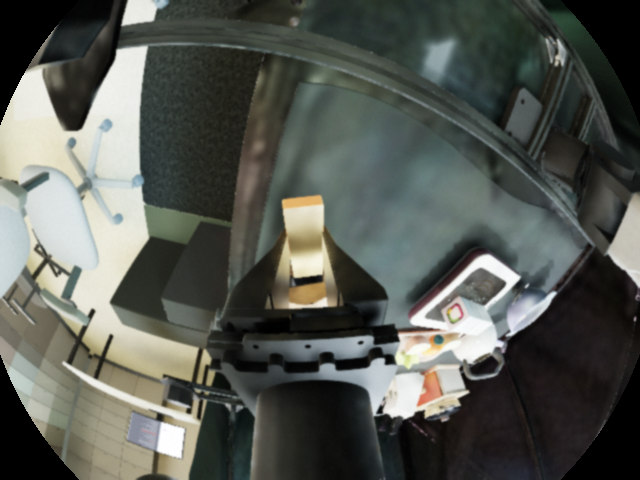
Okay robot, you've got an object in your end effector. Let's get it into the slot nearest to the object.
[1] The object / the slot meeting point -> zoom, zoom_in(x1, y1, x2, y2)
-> zoom_in(220, 180, 350, 310)
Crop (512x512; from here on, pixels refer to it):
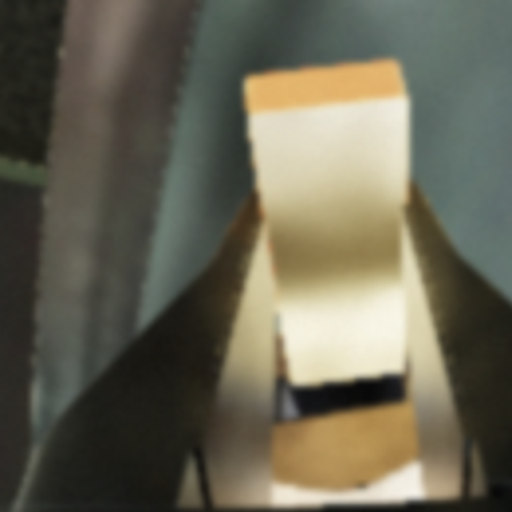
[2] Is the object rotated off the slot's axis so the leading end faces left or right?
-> left
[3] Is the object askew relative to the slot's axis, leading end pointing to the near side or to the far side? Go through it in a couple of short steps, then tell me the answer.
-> Leading end at [345, 361]
50 mm back along its center line: [333, 199]
If it were straight, that would be at [284, 173]
The difference has a component of 32.3 px to the near side
At about 3.15 px/mm, that's 32.3 / 3.15 = 10.3 mm
Its back end leans asin(10.3 / 50) = 12° that way, so its leading end points to the far side
Final answer: far side
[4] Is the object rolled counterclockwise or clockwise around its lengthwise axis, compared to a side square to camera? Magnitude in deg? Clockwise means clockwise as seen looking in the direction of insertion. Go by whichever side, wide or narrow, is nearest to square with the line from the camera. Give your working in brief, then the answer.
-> Across its leading end, its midline runs from [289, 368] to [402, 353]
Square to the camera, that would run from [289, 365] to [402, 356]
So it's rolled about 3° counterclockwise
Final answer: counterclockwise, 3°
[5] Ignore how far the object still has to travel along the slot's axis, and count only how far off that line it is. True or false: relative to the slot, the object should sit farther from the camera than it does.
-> False
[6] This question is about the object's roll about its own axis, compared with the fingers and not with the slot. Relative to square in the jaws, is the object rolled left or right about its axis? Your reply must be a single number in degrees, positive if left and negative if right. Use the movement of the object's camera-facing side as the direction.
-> -6
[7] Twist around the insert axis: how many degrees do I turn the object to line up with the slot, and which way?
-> 5°, clockwise
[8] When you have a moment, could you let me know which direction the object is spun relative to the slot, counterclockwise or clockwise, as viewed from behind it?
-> Counterclockwise
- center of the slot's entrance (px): [342, 389]
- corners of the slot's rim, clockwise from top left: [283, 378], [402, 359], [405, 400], [281, 419]
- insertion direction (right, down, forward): [0.19, 0.76, 0.62]
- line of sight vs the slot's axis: 44°
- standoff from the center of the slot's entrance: 4.4 mm
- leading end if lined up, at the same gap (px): [338, 375]
